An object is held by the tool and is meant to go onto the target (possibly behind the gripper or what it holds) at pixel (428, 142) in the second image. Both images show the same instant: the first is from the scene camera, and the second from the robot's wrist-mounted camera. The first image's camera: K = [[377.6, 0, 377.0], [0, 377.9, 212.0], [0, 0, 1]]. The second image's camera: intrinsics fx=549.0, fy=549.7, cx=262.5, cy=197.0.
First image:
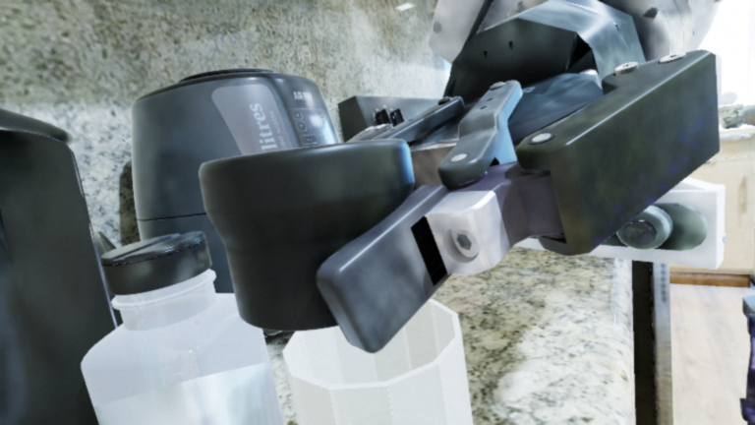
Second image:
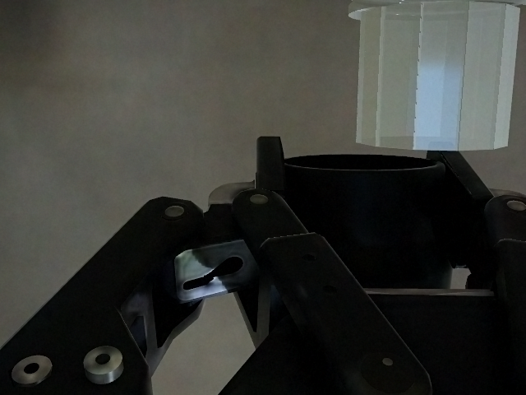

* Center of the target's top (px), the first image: (371, 331)
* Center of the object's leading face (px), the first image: (327, 291)
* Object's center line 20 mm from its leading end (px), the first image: (317, 220)
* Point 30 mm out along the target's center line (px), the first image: (350, 206)
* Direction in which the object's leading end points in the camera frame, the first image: [0.12, 0.98, 0.16]
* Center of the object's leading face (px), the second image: (358, 160)
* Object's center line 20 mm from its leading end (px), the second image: (356, 229)
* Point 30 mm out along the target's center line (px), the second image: (421, 243)
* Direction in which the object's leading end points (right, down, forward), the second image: [-0.01, -0.99, -0.17]
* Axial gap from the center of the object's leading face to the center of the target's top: 5.1 mm
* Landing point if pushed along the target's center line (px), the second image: (358, 142)
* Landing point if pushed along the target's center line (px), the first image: (331, 308)
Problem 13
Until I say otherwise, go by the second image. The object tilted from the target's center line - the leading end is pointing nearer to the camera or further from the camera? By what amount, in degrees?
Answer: 2 degrees further
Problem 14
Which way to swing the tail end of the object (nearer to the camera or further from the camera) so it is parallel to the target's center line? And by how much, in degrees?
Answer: 2 degrees further
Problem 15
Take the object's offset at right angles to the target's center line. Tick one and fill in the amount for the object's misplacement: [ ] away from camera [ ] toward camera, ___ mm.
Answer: Toward camera, 7.1 mm
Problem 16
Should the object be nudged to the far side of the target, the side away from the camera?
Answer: Yes
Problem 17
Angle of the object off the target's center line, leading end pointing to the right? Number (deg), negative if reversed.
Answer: -1
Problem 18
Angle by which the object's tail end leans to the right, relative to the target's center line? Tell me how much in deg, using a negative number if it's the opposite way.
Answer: +1
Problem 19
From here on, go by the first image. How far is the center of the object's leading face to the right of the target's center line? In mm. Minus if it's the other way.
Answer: -9.0
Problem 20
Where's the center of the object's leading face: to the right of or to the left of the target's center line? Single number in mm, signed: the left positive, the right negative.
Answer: +9.0
